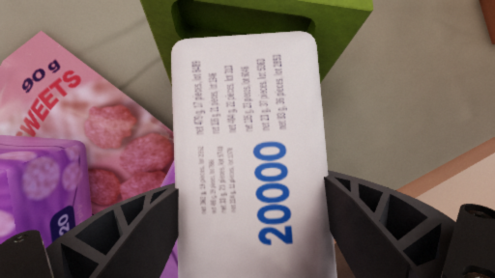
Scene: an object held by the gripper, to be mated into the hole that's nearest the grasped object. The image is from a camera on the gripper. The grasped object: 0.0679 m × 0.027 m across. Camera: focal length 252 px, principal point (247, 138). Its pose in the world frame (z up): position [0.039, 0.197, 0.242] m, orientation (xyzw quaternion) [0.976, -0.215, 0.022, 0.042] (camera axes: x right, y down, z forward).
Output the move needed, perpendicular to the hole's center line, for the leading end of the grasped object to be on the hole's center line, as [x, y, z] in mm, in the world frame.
[-0.8, -0.3, -1.6]
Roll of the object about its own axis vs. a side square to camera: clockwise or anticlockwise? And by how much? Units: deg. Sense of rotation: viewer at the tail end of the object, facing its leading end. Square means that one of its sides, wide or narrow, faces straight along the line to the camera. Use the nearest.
0°
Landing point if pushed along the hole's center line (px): (244, 28)
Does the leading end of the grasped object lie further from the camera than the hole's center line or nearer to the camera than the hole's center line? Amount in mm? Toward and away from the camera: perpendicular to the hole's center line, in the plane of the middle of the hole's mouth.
1.7 mm nearer
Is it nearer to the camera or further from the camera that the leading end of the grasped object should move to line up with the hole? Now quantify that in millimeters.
1.7 mm further
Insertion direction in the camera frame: [0.08, -0.94, 0.32]
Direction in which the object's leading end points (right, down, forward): [-0.06, -0.99, 0.09]
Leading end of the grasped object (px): (243, 42)
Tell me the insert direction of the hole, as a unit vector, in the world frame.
[0.48, 0.79, -0.38]
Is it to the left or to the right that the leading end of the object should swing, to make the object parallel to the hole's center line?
Right
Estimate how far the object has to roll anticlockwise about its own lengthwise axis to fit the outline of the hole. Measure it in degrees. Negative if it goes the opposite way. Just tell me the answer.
-7
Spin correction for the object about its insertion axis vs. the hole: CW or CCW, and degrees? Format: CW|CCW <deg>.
CW 7
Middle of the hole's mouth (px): (243, 31)
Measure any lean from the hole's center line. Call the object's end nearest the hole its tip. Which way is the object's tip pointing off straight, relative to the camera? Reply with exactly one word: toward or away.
toward
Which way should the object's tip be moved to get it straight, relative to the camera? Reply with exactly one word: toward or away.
away
